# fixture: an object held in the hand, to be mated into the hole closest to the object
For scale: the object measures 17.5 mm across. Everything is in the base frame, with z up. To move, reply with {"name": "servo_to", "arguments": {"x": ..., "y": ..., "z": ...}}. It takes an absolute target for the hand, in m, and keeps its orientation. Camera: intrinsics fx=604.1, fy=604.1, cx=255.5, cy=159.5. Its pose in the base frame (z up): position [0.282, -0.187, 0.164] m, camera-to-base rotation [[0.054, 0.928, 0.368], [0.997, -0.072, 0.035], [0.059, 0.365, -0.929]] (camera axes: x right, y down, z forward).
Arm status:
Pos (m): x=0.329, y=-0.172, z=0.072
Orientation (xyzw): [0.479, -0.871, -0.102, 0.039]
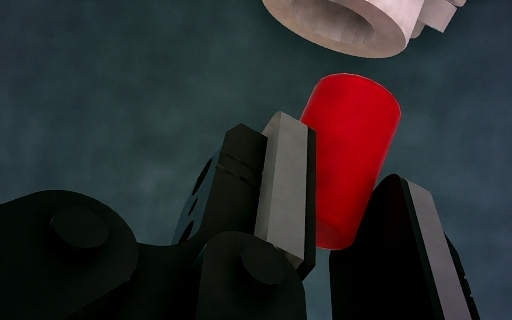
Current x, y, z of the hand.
x=0.329, y=-0.172, z=0.072
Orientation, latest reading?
[0.479, -0.871, -0.102, 0.039]
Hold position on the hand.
{"name": "servo_to", "arguments": {"x": 0.329, "y": -0.172, "z": 0.072}}
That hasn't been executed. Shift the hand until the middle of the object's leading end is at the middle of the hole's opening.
{"name": "servo_to", "arguments": {"x": 0.315, "y": -0.176, "z": 0.063}}
